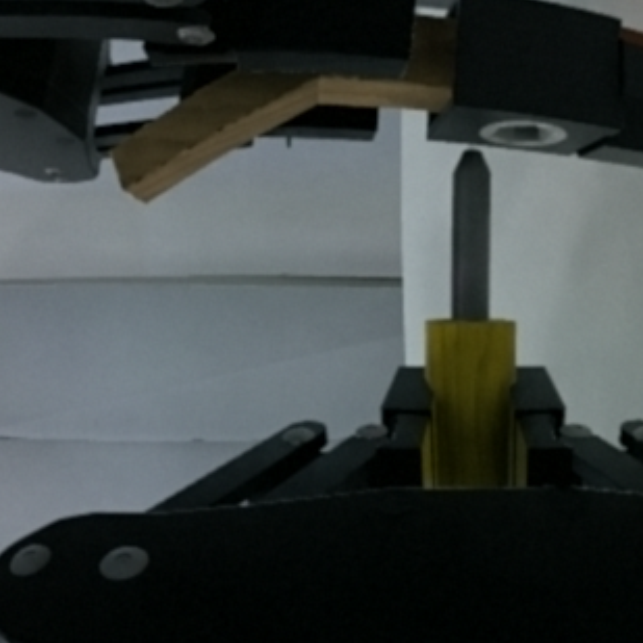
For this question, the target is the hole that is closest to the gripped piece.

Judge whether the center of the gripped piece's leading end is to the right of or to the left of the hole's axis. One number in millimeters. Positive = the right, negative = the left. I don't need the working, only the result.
-8.2
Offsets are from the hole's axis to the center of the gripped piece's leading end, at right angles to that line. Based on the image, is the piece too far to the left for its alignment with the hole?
Yes
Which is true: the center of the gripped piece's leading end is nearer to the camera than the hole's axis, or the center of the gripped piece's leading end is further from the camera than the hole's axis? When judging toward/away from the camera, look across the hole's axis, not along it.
Further
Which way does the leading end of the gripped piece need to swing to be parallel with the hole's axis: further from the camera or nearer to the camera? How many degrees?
Further, 1.1°
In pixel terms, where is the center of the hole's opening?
(523, 134)
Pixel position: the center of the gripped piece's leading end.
(472, 150)
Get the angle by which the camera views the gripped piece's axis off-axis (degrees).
76.1°
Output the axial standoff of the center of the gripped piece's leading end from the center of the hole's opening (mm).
2.2 mm
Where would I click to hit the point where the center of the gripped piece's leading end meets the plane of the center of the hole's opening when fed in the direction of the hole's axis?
(472, 137)
